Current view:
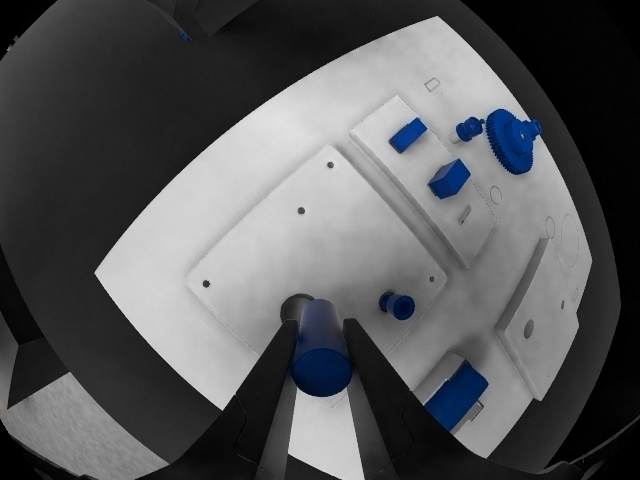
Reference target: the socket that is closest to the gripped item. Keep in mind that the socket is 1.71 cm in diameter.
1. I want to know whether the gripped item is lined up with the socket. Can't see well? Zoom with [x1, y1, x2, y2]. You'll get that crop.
[270, 250, 400, 380]
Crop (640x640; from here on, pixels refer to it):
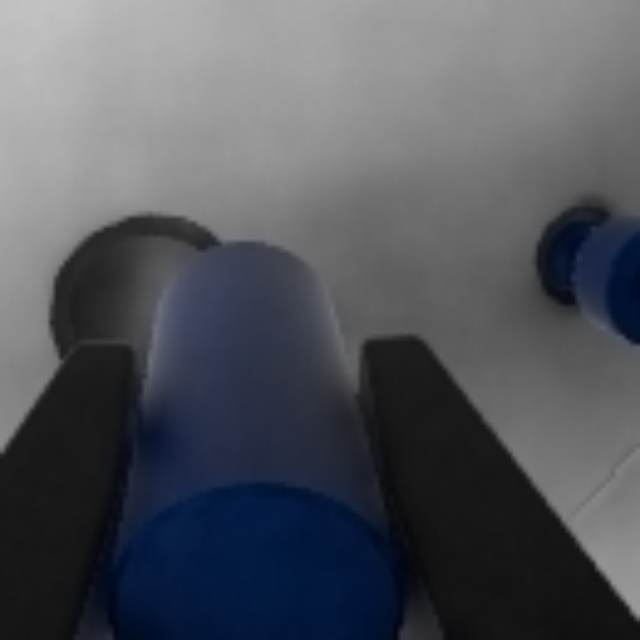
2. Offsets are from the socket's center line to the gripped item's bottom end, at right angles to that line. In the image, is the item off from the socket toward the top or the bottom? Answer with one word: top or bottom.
top
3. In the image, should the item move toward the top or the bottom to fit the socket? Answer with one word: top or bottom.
bottom
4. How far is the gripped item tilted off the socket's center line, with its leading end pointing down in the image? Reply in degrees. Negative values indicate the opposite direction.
-6
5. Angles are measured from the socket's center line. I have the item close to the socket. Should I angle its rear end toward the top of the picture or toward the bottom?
Top
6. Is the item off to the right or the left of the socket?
It's off to the right.
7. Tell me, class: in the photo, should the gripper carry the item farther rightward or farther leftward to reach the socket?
It should carry it farther leftward.
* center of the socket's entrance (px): (150,315)
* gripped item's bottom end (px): (245,324)
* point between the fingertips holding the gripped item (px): (231,387)
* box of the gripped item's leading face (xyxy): [156, 239, 334, 405]
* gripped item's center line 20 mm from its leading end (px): (248,410)
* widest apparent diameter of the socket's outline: 163 px
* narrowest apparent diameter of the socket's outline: 156 px
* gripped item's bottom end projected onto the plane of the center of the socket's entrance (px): (212,283)
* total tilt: 11°
